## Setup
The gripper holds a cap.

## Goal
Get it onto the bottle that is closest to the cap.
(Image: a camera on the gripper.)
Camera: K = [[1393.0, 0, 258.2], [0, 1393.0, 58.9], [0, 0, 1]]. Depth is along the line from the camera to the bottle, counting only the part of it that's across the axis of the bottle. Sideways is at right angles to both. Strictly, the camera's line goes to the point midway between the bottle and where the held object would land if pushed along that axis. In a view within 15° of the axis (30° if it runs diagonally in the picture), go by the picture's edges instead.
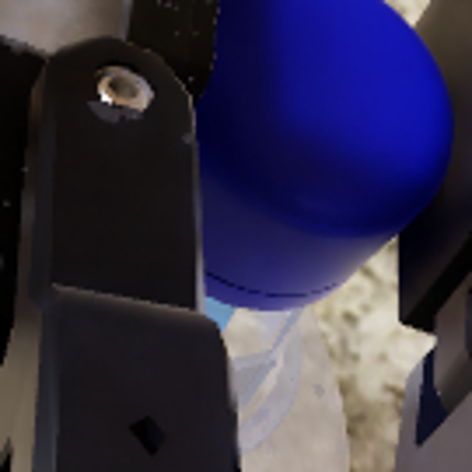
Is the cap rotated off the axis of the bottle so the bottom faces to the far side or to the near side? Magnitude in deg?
4° to the near side
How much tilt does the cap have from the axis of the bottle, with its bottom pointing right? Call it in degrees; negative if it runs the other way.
-7
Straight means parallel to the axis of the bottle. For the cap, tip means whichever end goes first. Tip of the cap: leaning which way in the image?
Left
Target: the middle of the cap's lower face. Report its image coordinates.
[245, 180]
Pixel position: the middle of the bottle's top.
[213, 280]
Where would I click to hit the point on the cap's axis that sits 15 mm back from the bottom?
[305, 107]
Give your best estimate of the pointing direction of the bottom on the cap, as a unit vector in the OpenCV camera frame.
[-0.38, 0.53, 0.76]
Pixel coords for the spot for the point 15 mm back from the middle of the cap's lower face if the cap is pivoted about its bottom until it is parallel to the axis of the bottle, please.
[283, 104]
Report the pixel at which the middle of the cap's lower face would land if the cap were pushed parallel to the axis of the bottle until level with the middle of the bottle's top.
[194, 282]
